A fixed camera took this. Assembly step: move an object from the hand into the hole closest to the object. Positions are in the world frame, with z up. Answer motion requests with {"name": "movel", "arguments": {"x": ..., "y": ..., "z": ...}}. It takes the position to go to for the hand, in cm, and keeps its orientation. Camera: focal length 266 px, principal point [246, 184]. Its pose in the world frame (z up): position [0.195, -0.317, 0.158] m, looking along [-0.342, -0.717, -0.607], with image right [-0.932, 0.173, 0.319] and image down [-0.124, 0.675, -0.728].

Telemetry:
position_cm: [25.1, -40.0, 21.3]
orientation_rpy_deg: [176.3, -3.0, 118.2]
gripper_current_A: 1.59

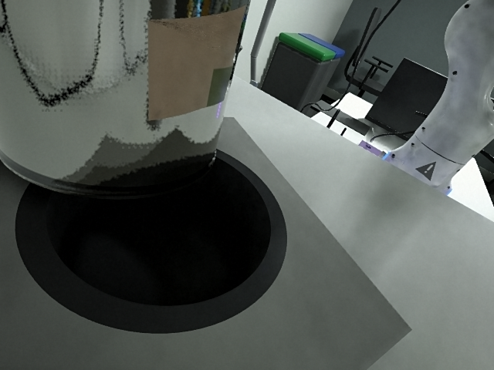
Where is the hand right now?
[25.1, -40.0, 21.3]

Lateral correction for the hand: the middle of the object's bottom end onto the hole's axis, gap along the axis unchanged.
{"name": "movel", "arguments": {"x": 23.0, "y": -37.5, "z": 21.3}}
